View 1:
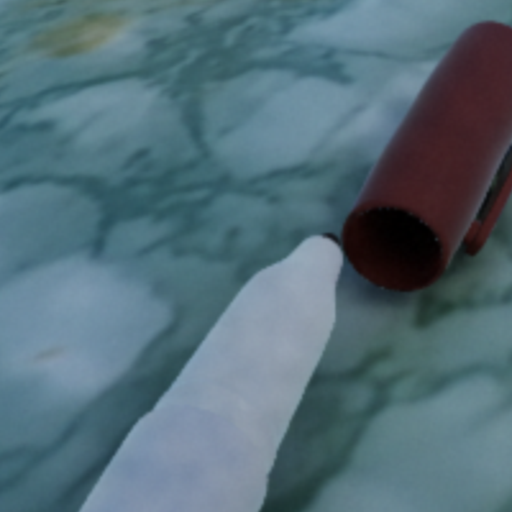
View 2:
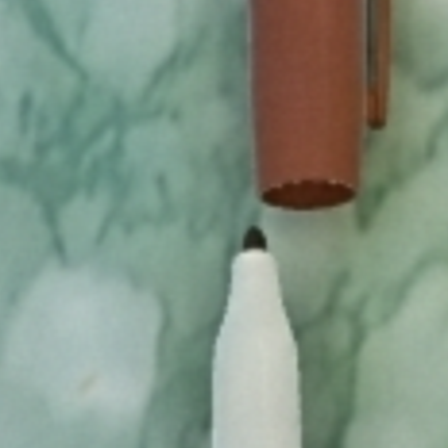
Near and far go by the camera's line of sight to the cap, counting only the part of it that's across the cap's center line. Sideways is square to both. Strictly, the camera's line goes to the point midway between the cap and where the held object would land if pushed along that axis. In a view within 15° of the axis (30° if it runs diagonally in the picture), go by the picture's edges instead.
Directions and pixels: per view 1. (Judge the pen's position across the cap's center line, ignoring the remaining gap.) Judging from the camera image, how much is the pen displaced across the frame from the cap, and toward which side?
5 mm toward the left

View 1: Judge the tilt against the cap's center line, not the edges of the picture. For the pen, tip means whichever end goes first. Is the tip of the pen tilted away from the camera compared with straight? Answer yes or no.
yes

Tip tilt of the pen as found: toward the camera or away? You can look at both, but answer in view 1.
As found, the tip is tilted 10.3° away from the camera.
